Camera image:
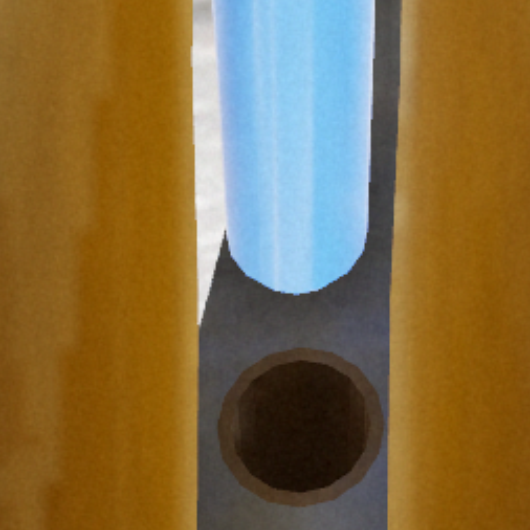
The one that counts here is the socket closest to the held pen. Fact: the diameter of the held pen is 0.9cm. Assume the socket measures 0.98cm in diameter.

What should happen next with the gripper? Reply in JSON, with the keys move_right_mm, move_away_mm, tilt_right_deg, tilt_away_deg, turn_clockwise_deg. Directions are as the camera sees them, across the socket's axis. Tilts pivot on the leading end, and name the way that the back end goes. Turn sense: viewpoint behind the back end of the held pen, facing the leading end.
{"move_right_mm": -0.1, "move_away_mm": -4.0, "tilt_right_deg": -1, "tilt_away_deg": -4, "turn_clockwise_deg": 0}
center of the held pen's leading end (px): (297, 247)
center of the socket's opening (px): (301, 424)
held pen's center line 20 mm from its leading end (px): (294, 51)
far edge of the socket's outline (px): (298, 360)
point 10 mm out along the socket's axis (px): (298, 359)
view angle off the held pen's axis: 34.0 deg
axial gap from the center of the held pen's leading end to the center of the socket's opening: 18 mm
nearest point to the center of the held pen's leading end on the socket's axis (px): (296, 302)
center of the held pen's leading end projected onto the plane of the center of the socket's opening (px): (301, 373)
